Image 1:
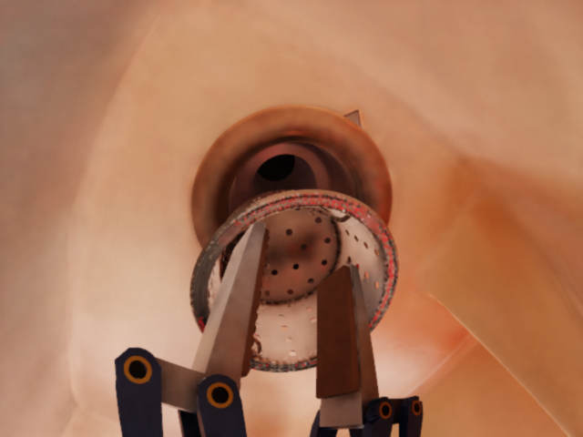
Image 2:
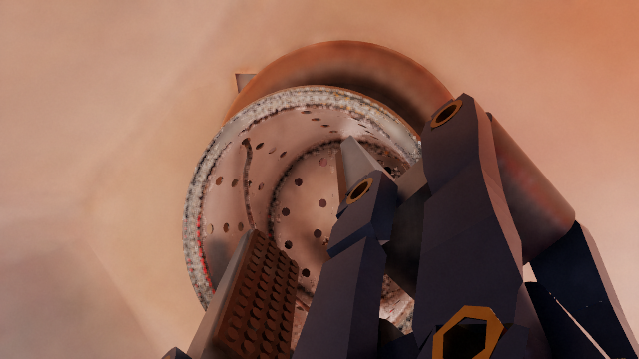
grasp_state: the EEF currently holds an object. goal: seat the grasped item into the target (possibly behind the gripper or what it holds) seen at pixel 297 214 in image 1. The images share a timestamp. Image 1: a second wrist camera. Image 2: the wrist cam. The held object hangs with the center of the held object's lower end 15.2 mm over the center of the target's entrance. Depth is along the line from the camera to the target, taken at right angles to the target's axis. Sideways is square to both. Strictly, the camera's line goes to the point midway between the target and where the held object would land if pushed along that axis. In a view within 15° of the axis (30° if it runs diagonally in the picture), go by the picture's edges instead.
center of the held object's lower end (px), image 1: [281, 252]
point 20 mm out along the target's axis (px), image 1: [303, 229]
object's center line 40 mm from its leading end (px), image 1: [303, 298]
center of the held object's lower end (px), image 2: [345, 223]
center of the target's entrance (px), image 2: [330, 182]
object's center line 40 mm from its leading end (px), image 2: [303, 227]
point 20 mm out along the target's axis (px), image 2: [314, 186]
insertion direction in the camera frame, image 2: [0.32, -0.05, 0.95]
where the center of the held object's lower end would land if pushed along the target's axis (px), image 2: [355, 217]
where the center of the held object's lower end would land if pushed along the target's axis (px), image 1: [278, 239]
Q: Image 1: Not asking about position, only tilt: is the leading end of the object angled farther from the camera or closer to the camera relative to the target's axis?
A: farther
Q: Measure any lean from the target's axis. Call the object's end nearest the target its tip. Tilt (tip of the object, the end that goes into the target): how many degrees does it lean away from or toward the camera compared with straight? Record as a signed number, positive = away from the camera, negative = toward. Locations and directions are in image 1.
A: 2°
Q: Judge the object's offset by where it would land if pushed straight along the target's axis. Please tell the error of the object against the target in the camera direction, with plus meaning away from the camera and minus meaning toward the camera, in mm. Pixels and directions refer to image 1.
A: +10.9 mm
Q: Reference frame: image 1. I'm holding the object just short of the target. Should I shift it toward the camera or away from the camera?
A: I should shift it toward the camera.
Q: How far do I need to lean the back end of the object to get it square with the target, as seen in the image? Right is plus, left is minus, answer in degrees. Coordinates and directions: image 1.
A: -7°
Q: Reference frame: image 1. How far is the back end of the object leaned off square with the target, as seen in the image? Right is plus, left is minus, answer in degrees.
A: 7°
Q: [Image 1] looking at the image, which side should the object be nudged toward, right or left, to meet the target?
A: right
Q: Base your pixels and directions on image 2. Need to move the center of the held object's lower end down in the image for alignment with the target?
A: no
